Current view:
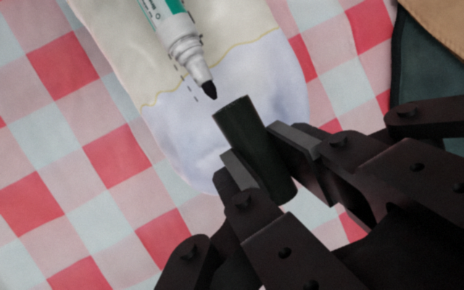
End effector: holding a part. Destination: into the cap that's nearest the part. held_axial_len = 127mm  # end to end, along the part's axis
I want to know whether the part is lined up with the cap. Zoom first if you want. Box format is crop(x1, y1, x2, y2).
crop(180, 40, 280, 140)
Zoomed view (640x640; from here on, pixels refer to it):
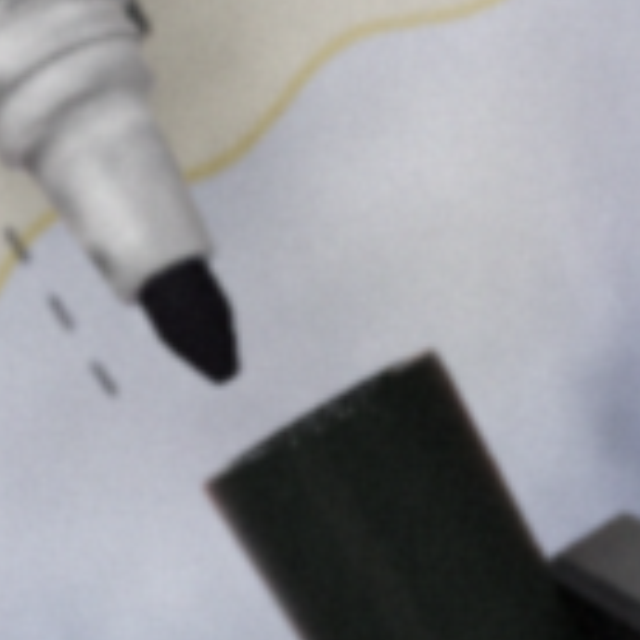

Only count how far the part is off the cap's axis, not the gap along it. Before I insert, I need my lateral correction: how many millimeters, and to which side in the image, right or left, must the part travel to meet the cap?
3.5 mm, right

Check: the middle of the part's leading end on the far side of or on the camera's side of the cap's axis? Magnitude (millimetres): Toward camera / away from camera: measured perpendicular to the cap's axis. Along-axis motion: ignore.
Unclear from this view: somewhere between 13.0 mm to the camera's side and 15.0 mm to the far side. I'd look again from closer, or from another side.

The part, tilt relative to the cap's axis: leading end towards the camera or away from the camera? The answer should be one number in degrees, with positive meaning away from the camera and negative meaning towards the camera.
-9

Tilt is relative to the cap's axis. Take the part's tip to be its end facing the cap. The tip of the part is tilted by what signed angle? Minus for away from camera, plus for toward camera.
+9°

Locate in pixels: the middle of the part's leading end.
(228, 379)

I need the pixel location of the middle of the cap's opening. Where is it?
(315, 414)

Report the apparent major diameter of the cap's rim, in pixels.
211 px

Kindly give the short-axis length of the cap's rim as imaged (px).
8 px

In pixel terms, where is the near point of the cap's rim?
(318, 417)

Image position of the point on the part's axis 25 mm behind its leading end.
(34, 45)

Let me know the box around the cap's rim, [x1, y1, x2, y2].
[224, 360, 406, 468]

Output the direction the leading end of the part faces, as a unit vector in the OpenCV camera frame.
[0.50, 0.86, -0.01]

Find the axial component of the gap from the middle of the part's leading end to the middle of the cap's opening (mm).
4.4 mm

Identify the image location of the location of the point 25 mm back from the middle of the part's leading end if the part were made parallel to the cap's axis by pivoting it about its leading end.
(23, 31)

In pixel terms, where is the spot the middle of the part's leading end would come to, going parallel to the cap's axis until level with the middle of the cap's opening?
(264, 438)
